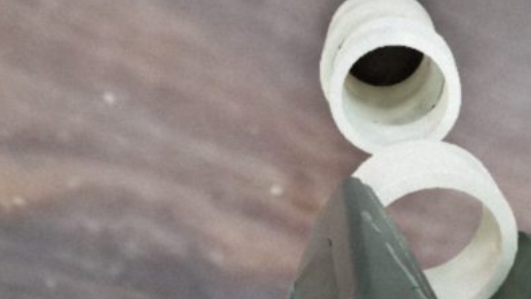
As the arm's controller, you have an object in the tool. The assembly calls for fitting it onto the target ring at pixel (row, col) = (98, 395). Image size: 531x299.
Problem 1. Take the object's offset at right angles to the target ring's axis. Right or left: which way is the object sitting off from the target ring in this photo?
right

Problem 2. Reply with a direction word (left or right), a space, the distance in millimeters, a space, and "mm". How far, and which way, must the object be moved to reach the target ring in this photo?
left 2.3 mm

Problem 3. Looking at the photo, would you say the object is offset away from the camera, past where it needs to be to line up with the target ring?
Yes

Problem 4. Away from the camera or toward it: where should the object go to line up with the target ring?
Toward it

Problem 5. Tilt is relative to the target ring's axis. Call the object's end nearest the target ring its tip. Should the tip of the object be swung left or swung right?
It should be swung right.

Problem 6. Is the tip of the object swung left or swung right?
It's swung left.
